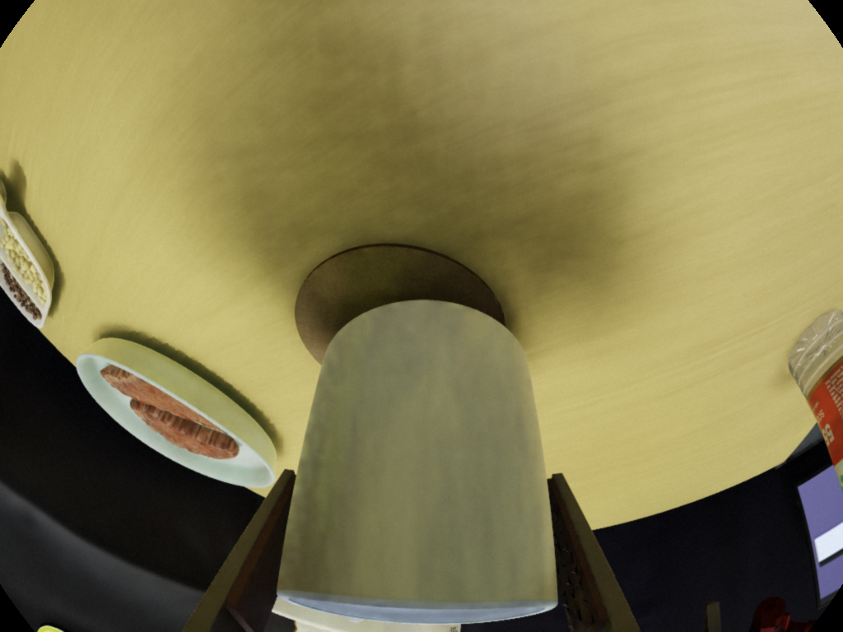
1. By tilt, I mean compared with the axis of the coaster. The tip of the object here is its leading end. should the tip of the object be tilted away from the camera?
no
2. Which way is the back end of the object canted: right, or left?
It's canted right.
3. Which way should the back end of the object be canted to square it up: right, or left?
It should be canted left.
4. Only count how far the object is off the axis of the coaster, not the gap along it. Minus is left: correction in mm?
-15.0 mm
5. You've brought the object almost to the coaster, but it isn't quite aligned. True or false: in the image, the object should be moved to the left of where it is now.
True
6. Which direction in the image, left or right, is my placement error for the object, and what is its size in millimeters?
Right, 15.0 mm
